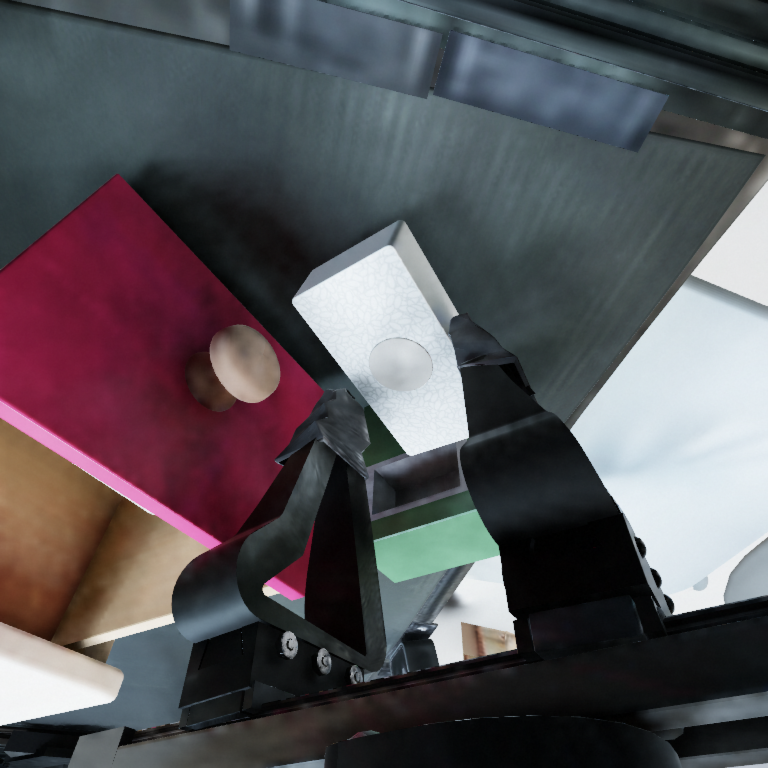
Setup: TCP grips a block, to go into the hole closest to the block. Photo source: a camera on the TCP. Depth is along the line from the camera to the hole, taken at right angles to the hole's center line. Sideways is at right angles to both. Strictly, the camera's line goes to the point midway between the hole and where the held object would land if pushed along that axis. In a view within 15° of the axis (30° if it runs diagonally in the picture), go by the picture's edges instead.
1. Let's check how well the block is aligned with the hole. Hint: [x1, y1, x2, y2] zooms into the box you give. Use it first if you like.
[300, 250, 680, 630]
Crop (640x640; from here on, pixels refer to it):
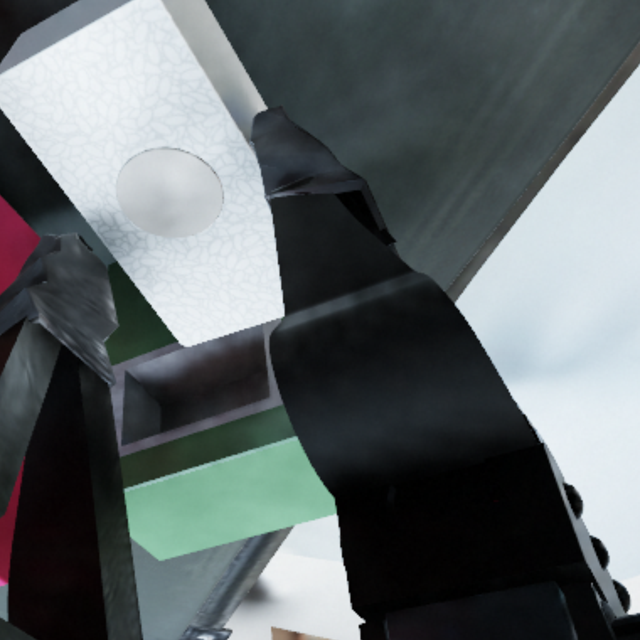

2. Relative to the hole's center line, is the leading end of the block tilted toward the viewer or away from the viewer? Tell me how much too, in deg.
Toward, 8°

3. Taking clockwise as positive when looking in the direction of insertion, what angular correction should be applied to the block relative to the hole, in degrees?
-5°

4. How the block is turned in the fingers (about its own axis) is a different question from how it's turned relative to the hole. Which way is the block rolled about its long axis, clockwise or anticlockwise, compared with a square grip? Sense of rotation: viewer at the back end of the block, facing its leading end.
Clockwise

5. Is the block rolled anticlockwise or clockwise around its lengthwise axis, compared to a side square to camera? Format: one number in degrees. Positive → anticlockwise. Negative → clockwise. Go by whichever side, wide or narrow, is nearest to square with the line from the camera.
-25
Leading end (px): [262, 292]
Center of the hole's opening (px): [192, 382]
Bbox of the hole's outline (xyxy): [121, 319, 270, 446]
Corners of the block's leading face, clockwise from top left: [196, 286], [340, 234], [342, 298], [184, 350]
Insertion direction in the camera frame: [0.52, 0.64, 0.56]
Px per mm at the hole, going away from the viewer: 3.2
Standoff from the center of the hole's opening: 12.0 mm
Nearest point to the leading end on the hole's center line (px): [165, 352]
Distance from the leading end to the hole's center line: 25.0 mm
